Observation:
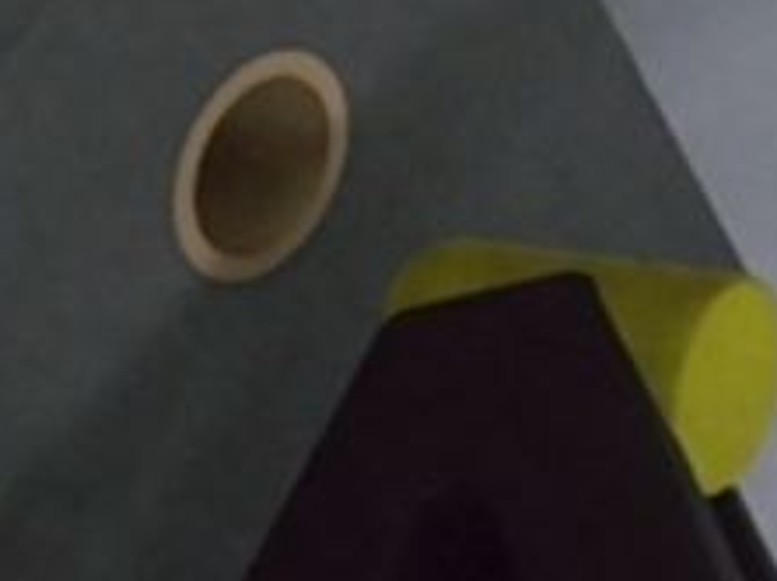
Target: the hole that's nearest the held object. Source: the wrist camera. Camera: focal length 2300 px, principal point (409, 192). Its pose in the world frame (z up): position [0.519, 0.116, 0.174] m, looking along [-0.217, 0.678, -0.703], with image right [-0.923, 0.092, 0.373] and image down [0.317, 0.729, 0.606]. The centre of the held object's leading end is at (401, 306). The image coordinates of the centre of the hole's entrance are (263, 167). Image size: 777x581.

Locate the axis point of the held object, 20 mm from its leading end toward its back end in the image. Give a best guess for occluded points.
(667, 371)
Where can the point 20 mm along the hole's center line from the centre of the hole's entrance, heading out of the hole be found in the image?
(485, 268)
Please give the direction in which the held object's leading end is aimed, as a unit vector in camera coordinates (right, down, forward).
[-0.79, -0.16, 0.58]
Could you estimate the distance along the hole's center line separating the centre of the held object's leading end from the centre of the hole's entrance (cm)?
1.51 cm
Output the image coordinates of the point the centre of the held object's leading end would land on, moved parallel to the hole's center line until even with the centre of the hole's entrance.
(238, 227)
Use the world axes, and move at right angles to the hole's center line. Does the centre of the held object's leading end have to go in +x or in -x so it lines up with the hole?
-x
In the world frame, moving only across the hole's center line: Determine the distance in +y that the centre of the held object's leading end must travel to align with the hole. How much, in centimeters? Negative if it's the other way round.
-0.29
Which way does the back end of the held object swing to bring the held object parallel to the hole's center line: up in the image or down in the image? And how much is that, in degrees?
down, 10 degrees
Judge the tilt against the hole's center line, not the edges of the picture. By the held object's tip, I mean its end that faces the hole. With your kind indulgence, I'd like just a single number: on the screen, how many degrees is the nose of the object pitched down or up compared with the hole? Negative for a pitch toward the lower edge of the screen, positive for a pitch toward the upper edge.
-10°
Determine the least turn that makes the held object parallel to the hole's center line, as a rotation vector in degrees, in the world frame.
[-6, 7, -2]
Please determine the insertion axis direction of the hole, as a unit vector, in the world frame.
[0.45, 0.09, -0.89]
